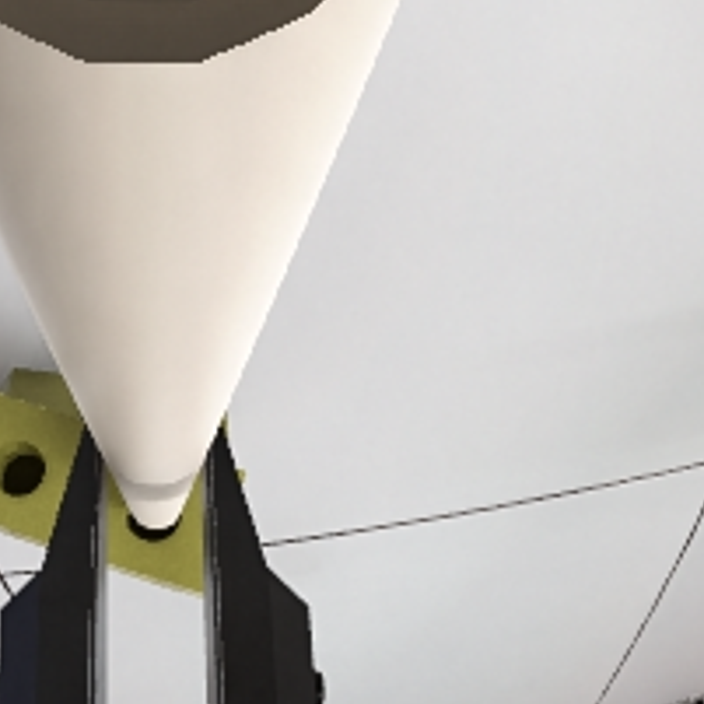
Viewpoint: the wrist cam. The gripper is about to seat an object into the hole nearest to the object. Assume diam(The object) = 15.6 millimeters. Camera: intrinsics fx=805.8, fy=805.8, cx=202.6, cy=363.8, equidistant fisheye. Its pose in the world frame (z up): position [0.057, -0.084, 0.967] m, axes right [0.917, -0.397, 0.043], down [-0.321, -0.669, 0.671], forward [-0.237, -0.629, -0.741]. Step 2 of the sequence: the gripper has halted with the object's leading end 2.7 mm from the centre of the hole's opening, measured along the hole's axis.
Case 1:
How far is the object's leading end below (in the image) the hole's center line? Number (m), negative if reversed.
-0.003
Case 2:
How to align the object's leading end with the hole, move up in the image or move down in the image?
Down
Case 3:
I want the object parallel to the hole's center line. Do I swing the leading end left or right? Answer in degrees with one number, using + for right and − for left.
0
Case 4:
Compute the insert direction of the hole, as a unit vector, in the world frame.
[-0.38, -0.78, -0.50]
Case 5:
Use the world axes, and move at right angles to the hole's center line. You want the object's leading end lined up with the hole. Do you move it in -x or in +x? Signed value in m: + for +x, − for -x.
-0.001
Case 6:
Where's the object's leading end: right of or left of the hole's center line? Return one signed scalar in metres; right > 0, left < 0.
0.001
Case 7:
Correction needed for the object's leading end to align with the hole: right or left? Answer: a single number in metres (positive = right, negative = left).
-0.001
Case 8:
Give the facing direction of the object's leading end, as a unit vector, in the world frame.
[-0.36, -0.75, -0.56]
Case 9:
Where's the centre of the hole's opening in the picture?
(153, 513)
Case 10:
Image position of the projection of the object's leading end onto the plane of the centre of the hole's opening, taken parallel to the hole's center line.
(156, 504)
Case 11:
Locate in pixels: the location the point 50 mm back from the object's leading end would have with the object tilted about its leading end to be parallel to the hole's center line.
(155, 473)
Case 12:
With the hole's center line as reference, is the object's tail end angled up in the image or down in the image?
Down
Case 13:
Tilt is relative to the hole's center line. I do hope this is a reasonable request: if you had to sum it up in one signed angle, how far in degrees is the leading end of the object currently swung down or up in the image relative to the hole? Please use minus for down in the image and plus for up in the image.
+4°
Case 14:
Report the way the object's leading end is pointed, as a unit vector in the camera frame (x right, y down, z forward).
[-0.06, 0.24, 0.97]
